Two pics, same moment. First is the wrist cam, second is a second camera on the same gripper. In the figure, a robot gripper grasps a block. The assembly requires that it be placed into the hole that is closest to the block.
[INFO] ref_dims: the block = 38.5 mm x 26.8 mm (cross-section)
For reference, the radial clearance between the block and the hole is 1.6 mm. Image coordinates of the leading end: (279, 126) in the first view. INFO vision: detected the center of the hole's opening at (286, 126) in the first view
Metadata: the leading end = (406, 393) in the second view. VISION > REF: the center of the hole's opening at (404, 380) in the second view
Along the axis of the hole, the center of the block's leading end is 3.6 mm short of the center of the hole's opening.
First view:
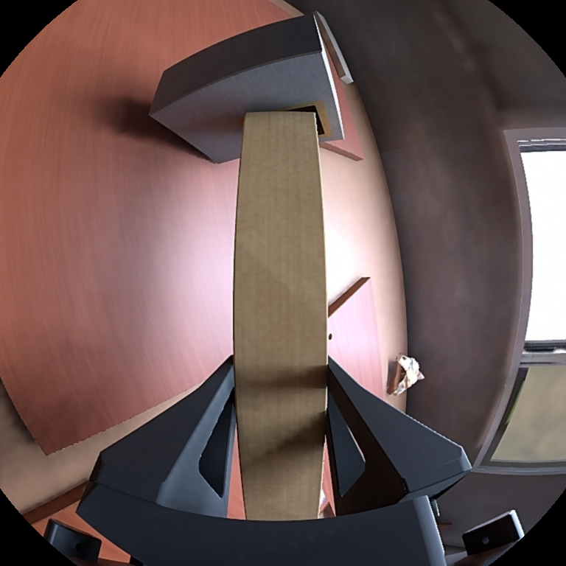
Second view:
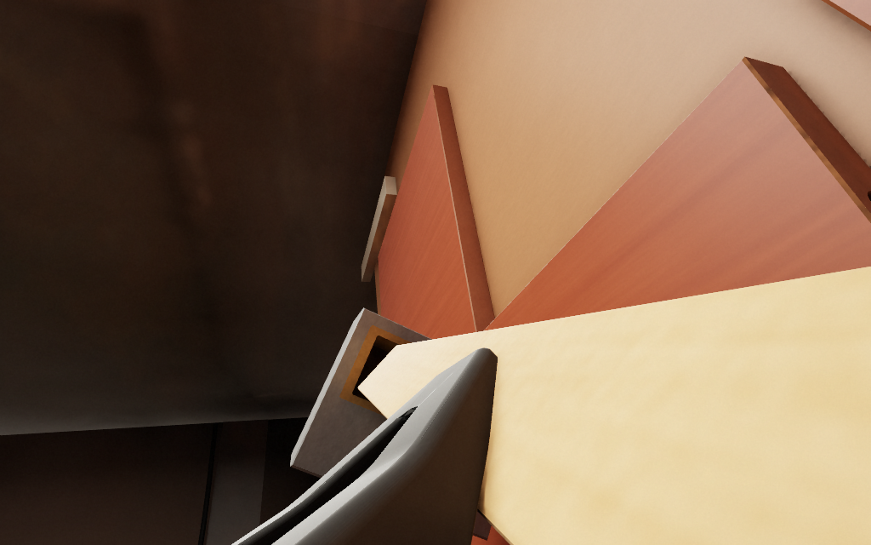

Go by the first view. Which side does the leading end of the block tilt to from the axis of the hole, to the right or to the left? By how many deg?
0.7 degrees right
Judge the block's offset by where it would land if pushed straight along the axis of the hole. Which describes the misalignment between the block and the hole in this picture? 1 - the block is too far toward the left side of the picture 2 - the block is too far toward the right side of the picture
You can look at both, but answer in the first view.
1
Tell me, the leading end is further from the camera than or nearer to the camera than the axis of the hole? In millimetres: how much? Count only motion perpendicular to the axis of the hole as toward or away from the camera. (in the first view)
4.6 mm nearer
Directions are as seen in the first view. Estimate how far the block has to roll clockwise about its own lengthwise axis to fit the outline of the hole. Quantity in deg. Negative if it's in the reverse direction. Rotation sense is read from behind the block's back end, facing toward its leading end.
-19.5
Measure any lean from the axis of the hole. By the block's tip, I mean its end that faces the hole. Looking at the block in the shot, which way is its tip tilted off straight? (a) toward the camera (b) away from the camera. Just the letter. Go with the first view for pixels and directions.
b
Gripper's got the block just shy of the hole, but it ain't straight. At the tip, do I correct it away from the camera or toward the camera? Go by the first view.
Toward
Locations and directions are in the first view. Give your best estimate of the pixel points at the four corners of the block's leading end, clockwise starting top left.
(244, 112), (315, 111), (310, 141), (249, 141)
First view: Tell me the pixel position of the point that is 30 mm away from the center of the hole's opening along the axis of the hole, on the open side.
(288, 167)
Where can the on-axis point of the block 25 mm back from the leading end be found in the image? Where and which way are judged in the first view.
(279, 158)
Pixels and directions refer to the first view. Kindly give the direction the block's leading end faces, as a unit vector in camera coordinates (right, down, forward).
[-0.01, -0.99, 0.12]
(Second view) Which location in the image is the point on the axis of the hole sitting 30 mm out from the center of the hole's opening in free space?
(420, 378)
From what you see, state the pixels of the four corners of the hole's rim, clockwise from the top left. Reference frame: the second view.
(377, 334), (452, 368), (431, 427), (351, 394)
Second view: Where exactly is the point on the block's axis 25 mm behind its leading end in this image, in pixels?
(417, 398)
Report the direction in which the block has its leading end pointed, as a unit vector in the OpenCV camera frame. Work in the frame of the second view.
[-0.25, 0.19, 0.95]
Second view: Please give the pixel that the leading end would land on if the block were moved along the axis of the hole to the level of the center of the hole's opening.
(404, 393)
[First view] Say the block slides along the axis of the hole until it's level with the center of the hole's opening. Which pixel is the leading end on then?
(279, 122)
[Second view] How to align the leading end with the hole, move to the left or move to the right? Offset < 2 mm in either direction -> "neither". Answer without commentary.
neither
